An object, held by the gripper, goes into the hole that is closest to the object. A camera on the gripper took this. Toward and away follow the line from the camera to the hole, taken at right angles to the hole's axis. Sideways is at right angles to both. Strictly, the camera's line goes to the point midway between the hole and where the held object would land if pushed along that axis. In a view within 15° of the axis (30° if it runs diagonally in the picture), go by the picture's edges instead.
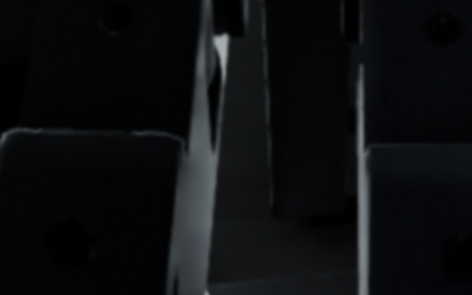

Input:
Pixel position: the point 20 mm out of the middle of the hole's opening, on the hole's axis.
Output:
[298, 128]
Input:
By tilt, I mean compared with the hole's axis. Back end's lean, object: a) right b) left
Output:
a
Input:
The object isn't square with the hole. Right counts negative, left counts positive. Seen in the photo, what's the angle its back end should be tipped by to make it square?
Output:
14°
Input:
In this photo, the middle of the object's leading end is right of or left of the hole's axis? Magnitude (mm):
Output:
Left, 3.6 mm
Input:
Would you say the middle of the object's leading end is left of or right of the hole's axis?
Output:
Left
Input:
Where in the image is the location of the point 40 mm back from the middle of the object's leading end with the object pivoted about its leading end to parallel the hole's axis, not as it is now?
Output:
[221, 37]
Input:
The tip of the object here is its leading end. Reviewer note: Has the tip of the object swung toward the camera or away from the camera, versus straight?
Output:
The tip has swung 6° away from the camera.
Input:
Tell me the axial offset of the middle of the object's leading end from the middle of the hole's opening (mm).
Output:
1.6 mm
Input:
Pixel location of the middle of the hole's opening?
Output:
[337, 211]
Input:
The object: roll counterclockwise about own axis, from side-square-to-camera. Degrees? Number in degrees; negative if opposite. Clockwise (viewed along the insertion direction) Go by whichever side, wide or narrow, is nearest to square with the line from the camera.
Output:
5
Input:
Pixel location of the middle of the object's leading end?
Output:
[308, 212]
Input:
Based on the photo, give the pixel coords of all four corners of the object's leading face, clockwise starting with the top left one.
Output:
[271, 206], [342, 200], [345, 218], [273, 224]
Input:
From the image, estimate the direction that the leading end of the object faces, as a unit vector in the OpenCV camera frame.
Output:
[0.00, 0.75, 0.67]
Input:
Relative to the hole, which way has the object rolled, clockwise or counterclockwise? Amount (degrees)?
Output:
Counterclockwise, 8°
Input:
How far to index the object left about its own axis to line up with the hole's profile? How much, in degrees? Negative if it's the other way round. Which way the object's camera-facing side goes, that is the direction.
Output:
8
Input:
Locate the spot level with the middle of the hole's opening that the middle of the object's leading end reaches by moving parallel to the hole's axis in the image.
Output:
[311, 218]
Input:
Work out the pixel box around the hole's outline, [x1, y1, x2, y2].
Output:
[298, 193, 376, 229]
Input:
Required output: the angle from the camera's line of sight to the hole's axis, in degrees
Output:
35°
